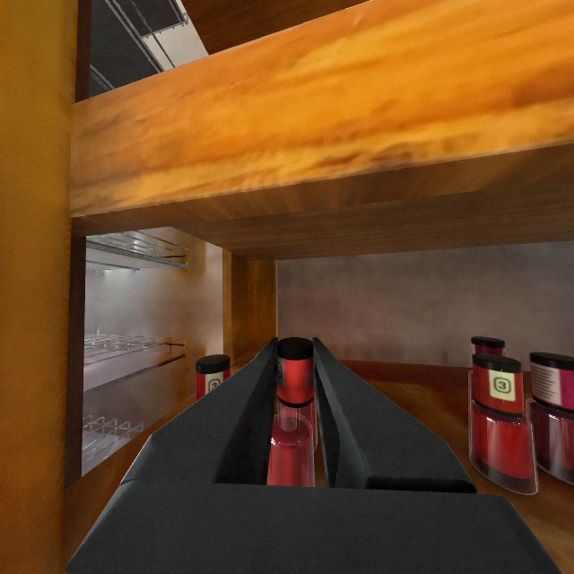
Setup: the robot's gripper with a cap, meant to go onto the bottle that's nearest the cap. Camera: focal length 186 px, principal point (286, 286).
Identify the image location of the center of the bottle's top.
(288, 402)
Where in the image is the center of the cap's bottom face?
(295, 395)
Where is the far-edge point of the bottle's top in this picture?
(288, 396)
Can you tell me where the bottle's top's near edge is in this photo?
(288, 409)
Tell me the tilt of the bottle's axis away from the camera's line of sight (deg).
60°
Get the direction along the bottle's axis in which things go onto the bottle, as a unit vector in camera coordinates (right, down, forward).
[0.01, 1.00, -0.04]
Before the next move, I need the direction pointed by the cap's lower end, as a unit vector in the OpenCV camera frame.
[0.01, 1.00, 0.06]
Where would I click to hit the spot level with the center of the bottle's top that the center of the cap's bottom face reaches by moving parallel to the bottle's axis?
(295, 402)
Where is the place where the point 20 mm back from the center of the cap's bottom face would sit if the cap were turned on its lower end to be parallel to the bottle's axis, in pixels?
(295, 361)
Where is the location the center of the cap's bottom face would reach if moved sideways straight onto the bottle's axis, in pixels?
(288, 395)
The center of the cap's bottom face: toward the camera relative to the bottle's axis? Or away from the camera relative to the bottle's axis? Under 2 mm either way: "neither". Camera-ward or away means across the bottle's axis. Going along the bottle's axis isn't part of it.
neither
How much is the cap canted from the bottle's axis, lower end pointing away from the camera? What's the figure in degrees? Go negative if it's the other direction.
6
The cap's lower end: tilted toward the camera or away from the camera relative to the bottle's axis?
Away
